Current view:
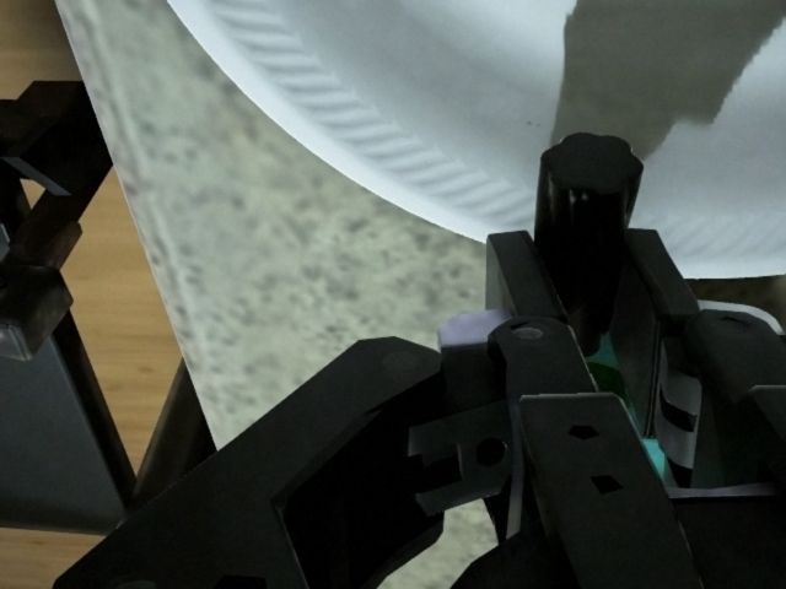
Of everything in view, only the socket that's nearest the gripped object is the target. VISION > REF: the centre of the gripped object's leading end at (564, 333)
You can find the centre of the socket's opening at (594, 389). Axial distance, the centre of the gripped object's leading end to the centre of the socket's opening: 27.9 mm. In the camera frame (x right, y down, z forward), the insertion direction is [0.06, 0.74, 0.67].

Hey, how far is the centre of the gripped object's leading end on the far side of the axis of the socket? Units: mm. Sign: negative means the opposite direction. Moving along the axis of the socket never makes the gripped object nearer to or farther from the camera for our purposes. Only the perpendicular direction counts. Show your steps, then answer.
Leading end at (564, 333), socket at (594, 389)
Gap along the axis ≈ 27.9 mm
Pushed straight in, it lands at (556, 425)
Its miss has a component of 40.4 px toward the camera
Scale that way ≈ 3.5 px/mm
Offset = 40.4 / 3.5 = 11.5 mm
So: -11.5
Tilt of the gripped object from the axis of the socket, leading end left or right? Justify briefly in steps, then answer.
Leading end at (564, 333)
30 mm back along its center line: (579, 214)
If it were straight, that would be at (574, 209)
The difference has a component of 5.2 px right
At about 5.98 px/mm, that's 5.2 / 5.98 = 0.9 mm
Its tail end leans asin(0.9 / 30) = 2° that way, so its leading end points left
So: left
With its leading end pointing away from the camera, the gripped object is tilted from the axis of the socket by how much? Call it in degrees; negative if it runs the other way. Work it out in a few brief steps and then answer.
If it were straight, the gripped object would be seen about 45° from end-on
It's seen about 43° from end-on
Its tail end leans 45 - 43 = 2° toward the camera, so its leading end points away from the camera
So: 2
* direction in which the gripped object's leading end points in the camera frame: [0.04, 0.70, 0.71]
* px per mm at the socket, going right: 4.6
